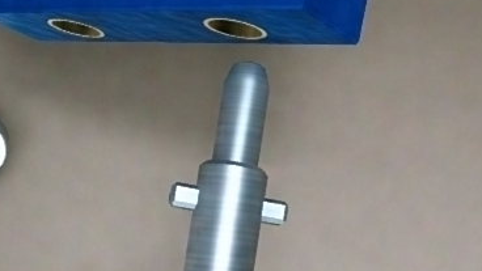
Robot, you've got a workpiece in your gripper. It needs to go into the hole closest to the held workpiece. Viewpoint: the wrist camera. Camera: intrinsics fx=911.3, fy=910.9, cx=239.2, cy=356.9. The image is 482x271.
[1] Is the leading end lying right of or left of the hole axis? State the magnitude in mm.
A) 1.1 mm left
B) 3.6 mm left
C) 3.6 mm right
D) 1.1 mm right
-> C
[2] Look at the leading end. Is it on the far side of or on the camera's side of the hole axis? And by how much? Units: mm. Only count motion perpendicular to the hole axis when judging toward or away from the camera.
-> far side, 1.2 mm
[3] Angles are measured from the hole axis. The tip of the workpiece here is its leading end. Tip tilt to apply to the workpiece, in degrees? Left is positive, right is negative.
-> -2°
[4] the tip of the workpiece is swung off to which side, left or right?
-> left
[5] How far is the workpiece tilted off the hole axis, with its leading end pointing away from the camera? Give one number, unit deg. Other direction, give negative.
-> 4
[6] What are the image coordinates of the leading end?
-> (249, 65)
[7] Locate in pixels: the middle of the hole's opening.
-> (235, 28)
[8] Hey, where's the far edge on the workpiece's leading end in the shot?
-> (248, 71)
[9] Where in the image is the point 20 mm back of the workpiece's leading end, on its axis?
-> (232, 181)
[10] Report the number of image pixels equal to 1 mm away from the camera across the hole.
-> 1.5
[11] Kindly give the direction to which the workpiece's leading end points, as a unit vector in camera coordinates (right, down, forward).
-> [0.15, -0.99, -0.02]
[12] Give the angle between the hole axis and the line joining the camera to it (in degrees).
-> 76°
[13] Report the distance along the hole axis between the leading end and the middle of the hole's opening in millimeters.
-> 5.3 mm
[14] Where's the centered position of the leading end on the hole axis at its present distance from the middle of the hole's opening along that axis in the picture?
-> (229, 60)
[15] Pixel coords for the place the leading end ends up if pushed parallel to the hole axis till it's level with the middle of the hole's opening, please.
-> (255, 34)
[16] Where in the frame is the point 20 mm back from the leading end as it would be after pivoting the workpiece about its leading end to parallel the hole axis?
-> (228, 182)
